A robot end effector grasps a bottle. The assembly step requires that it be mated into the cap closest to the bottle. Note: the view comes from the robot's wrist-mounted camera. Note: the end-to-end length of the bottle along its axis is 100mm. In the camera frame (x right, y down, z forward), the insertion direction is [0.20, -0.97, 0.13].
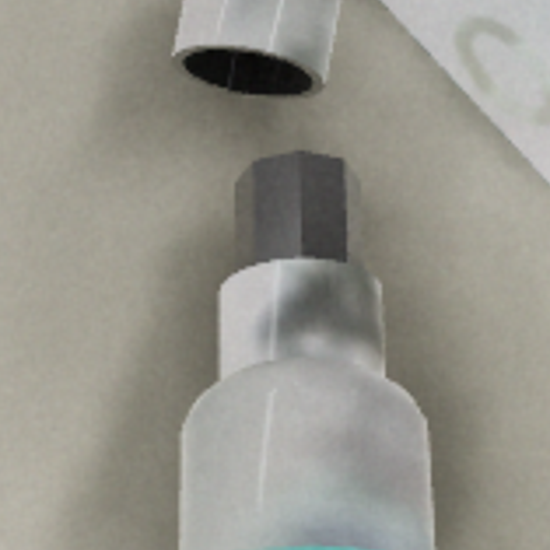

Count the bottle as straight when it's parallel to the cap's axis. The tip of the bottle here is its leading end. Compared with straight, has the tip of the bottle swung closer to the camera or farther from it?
farther
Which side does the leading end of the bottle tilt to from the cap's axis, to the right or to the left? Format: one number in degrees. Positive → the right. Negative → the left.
-10
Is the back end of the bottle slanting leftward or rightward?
It slants rightward.
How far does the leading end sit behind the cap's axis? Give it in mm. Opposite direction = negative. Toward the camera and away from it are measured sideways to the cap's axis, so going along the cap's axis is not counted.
2.6
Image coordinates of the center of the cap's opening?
(247, 73)
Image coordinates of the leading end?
(297, 181)
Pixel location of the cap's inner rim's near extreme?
(250, 51)
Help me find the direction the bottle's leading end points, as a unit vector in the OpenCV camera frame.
[0.03, -0.92, 0.40]
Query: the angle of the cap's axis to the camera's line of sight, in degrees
72
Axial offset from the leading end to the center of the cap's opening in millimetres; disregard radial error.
15.5 mm
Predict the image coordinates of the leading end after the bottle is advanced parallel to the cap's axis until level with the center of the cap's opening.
(314, 90)
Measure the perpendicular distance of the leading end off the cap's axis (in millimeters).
11.3
